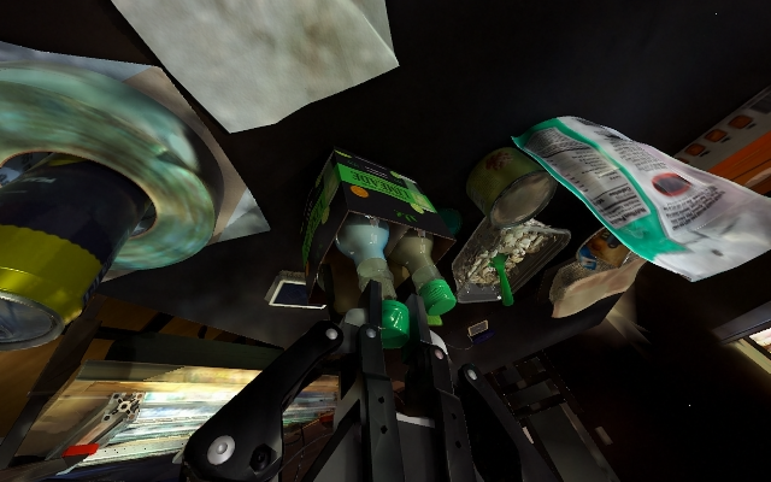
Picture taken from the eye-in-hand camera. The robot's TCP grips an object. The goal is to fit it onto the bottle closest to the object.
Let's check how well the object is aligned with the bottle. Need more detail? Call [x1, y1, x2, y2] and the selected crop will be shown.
[320, 250, 450, 380]
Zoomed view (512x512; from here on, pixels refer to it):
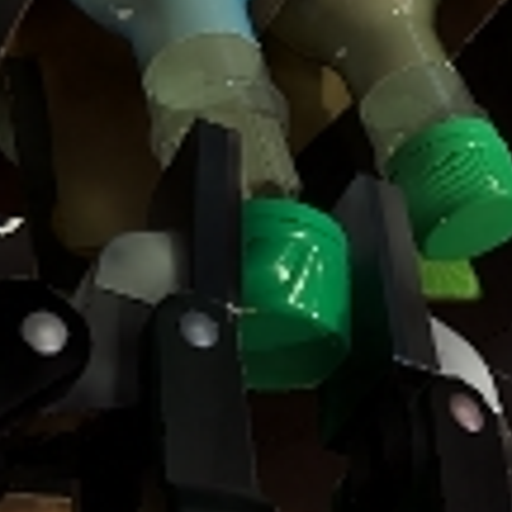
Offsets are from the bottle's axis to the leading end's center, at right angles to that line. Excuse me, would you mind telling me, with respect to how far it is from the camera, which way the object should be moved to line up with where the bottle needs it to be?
Farther from the camera
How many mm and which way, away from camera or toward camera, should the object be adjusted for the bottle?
4.0 mm away from the camera.
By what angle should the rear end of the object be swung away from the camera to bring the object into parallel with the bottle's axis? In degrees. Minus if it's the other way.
9
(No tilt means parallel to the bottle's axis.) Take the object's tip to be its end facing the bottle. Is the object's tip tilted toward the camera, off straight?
No.
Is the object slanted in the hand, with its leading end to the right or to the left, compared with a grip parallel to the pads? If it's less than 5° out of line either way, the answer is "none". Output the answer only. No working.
none
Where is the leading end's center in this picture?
(269, 244)
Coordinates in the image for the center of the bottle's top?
(245, 210)
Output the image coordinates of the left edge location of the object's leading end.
(194, 248)
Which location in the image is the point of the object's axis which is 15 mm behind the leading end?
(264, 331)
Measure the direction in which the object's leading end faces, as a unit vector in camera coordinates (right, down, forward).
[0.06, -0.64, 0.76]
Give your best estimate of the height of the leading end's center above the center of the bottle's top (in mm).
9.3 mm
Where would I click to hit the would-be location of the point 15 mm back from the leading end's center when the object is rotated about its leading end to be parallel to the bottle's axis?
(297, 332)
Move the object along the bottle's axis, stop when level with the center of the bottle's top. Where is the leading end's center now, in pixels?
(254, 195)
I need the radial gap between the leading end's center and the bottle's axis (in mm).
4.6 mm
